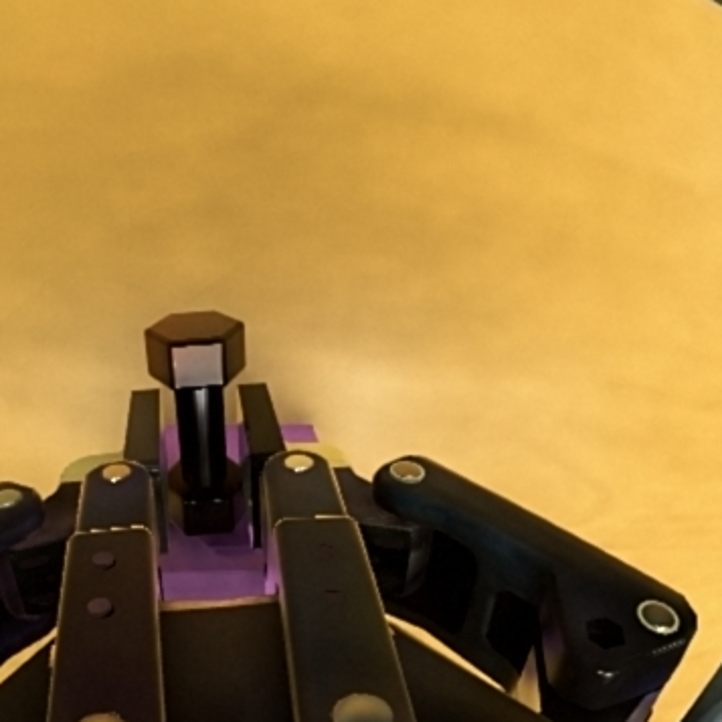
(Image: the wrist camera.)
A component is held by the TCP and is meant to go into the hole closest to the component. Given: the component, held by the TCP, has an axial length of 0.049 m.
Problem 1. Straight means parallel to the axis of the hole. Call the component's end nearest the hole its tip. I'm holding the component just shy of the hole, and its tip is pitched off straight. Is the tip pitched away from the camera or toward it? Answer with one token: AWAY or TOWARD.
AWAY
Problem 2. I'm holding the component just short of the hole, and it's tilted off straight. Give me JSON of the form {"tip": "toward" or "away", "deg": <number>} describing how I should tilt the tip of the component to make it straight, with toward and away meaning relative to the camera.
{"tip": "toward", "deg": 2}
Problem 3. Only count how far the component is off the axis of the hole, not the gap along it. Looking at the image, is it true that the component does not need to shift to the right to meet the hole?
No
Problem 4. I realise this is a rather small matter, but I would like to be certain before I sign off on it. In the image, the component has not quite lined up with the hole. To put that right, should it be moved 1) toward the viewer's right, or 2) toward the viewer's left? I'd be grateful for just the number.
1
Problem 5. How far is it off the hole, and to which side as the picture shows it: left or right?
8.7 mm to the left
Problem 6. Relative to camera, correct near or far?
Near
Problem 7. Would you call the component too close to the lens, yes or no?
No
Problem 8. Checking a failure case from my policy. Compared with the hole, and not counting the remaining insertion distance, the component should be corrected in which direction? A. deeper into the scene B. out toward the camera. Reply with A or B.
B
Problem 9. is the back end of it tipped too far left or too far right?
left
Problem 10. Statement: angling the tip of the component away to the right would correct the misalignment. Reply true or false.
false
